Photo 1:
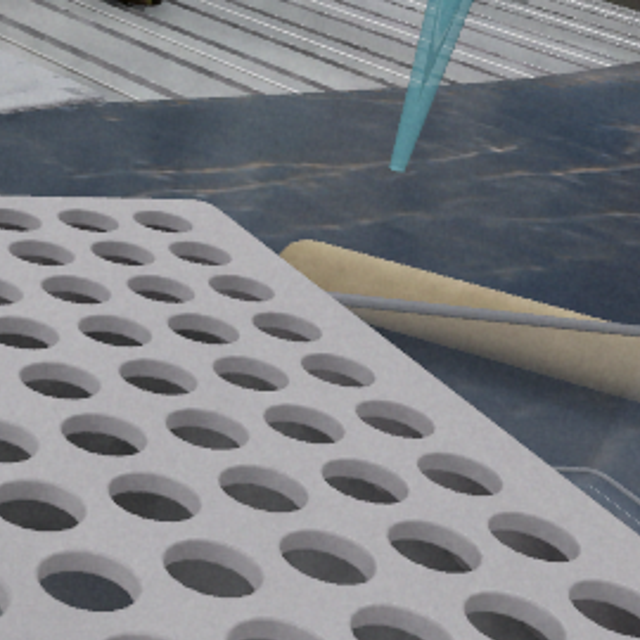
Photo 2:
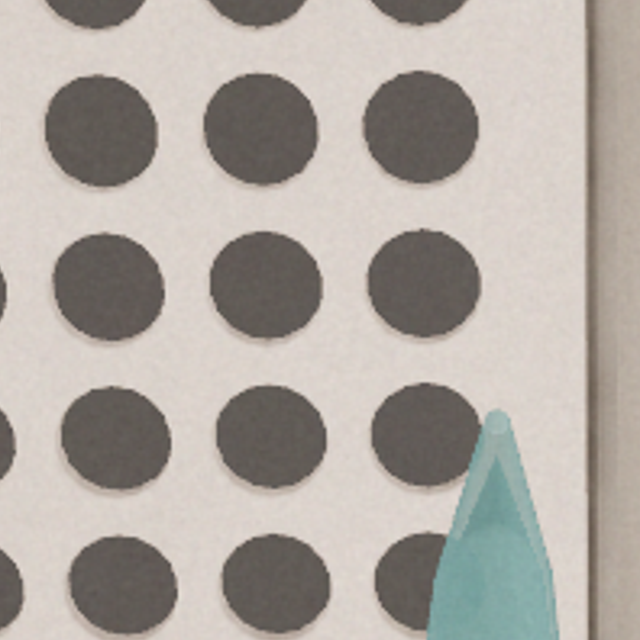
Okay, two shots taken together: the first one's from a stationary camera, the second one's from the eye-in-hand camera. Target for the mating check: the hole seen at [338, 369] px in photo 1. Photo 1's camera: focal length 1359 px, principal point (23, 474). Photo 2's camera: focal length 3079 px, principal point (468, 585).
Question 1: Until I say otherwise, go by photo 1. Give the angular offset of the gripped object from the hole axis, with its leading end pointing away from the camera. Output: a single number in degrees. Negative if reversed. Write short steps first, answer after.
If it were straight, the gripped object would be seen about 76° from end-on
It's seen about 74° from end-on
Its tail end leans 76 - 74 = 2° towards the camera, so its leading end points away from the camera
Final answer: 2
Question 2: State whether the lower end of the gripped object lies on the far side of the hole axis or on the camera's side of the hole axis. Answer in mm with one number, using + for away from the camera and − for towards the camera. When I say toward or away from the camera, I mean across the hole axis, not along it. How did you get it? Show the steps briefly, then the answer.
Photo 1: leading end at (397, 169), hole at (338, 369)
Photo 2: leading end at (497, 421), hole at (426, 439)
Let g be the gap along the axis, d the offset away from photo 1's camera, and s the offset to the right in photo 1
s ≈ 0.0 mm
In photo 1 it looks 21.1 mm out along the axis: 0.92 g + 0.38 d = 21.1
In photo 2 it looks -1.5 mm out along the axis: 0.25 g - 0.81 d + 0.53 s = -1.5
Solving: g = 19.7 mm, d = 7.9 mm
Final answer: 7.9
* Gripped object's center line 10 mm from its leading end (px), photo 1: (427, 71)
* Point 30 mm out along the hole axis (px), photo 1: (422, 82)
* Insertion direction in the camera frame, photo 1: [-0.15, 0.86, 0.50]
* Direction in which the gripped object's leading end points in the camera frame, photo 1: [-0.15, 0.84, 0.52]
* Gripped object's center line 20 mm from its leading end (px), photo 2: (495, 519)
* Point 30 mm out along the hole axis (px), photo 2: (414, 565)
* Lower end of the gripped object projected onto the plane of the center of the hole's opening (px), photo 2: (497, 351)
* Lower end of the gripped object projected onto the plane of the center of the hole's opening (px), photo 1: (345, 342)
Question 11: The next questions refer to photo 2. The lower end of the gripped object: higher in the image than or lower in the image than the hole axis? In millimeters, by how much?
Higher, 6.1 mm
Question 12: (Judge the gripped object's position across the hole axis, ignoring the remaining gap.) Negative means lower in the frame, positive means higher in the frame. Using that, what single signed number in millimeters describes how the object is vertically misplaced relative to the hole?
+6.1 mm
